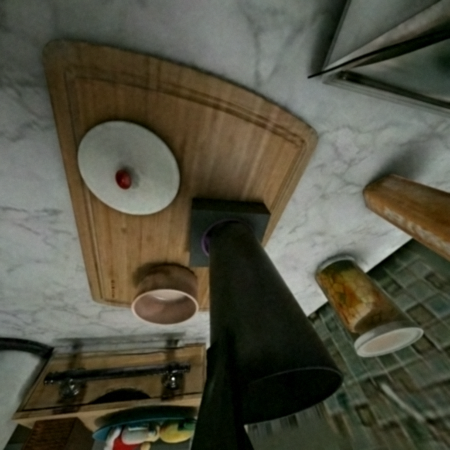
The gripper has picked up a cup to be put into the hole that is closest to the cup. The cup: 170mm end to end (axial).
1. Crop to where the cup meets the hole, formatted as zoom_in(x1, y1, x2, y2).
zoom_in(130, 130, 390, 390)
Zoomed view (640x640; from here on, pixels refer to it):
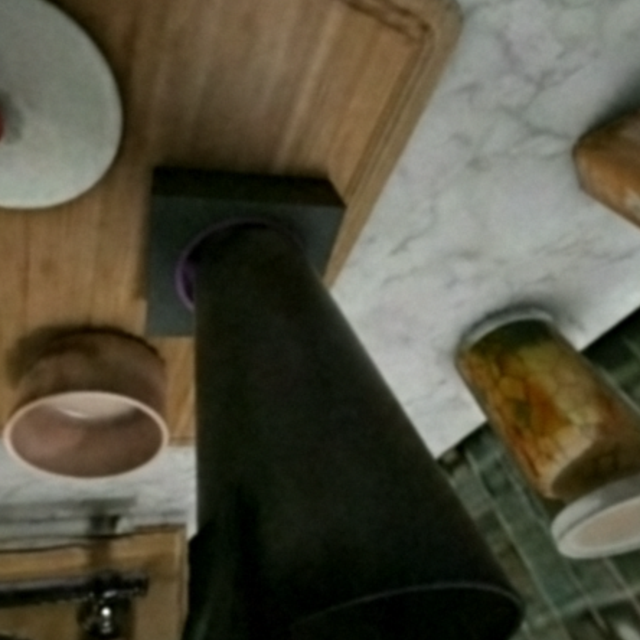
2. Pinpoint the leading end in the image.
(251, 279)
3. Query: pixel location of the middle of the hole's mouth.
(242, 276)
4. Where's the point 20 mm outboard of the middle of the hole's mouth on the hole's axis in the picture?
(246, 298)
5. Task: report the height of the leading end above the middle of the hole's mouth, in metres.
0.0042
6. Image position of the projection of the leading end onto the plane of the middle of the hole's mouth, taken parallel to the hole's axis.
(250, 274)
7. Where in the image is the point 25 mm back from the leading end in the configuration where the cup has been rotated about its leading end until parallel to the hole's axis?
(257, 309)
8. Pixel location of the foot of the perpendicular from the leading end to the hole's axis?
(243, 280)
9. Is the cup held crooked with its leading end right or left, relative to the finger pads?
left
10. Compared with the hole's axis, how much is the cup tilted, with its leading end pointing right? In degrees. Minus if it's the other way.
-2.8
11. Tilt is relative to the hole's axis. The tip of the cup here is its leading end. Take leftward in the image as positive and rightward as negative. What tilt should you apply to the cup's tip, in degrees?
-2.8°
